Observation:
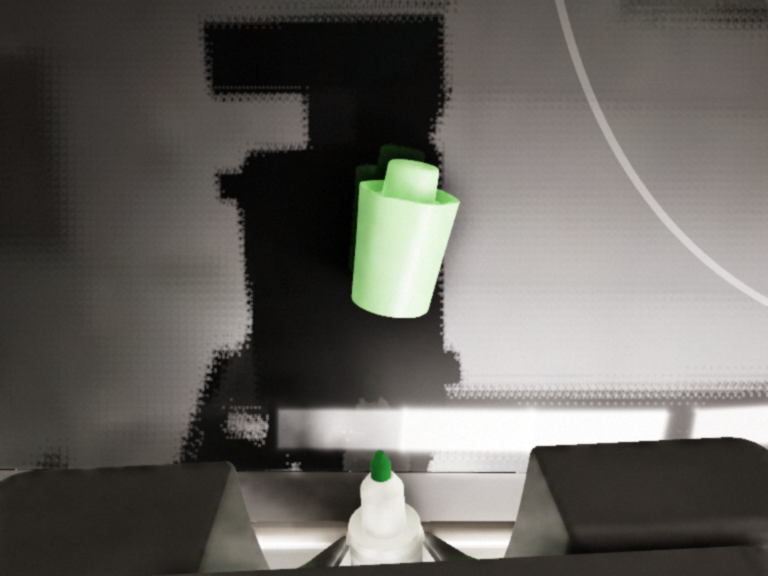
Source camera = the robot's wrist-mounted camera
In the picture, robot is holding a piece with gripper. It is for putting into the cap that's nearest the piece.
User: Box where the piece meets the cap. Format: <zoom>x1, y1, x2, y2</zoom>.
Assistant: <zoom>210, 126, 660, 576</zoom>
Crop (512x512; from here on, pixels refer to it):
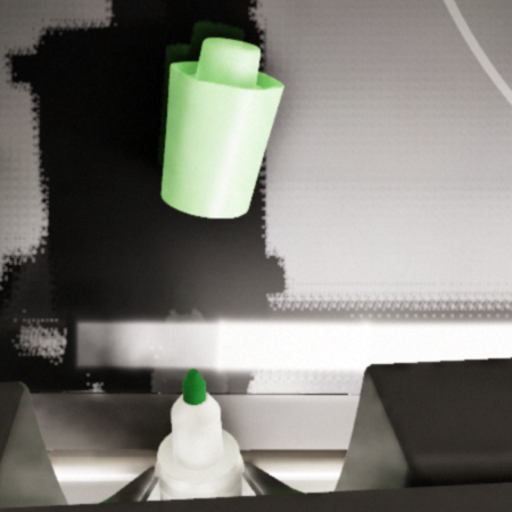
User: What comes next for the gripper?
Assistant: Tilt the piece's tail end 12 degrees left and 5 degrees closer to the camera, pivoting on its leading end. Shift the piece 3.3 mm left and 6.5 mm farther from the camera. Then guide it straight in.
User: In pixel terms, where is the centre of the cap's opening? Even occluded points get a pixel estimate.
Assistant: (204, 200)
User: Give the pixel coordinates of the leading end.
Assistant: (192, 370)
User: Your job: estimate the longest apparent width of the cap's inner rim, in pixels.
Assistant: 80
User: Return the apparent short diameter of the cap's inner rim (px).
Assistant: 28
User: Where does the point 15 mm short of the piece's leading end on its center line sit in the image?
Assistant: (197, 435)
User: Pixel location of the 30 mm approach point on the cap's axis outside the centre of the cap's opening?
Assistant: (179, 346)
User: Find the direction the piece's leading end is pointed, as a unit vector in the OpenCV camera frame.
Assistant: [-0.05, -0.92, -0.39]
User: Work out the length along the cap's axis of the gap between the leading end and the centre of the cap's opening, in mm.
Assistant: 30.6
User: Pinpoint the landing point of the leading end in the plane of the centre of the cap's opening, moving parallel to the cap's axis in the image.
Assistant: (221, 217)
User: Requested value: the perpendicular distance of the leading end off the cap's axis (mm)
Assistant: 7.3
